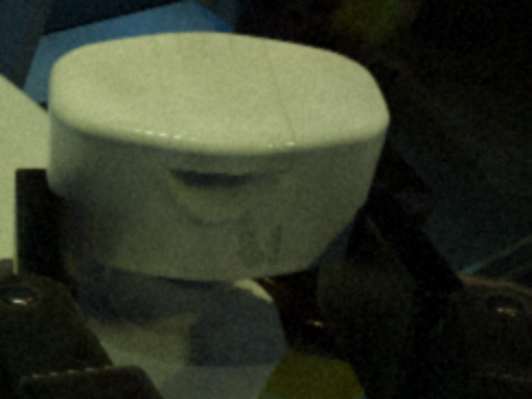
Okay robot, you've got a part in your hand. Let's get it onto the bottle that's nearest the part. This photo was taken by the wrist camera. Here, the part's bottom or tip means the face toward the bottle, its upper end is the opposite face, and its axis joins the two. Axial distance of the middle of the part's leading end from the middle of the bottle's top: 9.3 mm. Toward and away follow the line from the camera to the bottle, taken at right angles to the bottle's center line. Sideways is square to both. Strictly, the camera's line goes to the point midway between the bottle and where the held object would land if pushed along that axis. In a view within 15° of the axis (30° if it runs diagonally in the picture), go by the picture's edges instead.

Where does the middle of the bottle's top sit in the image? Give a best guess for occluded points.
[176, 248]
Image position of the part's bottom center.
[197, 214]
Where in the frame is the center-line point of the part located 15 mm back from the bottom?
[210, 133]
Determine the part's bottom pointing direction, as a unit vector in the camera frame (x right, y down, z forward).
[-0.03, 0.77, 0.64]
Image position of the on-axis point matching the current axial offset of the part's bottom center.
[198, 203]
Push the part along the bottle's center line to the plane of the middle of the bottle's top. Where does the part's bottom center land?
[175, 259]
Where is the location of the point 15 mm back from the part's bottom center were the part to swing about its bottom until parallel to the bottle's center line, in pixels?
[235, 134]
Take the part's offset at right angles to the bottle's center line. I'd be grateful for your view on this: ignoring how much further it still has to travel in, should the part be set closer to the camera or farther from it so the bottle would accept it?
farther
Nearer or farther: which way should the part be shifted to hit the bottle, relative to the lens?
Farther
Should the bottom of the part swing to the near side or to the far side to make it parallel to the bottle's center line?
near side
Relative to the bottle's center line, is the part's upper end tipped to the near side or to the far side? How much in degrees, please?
7° to the near side
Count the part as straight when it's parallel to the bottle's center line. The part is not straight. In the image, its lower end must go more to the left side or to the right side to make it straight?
left
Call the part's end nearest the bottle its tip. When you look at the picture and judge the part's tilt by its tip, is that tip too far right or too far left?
The tip is too far right.
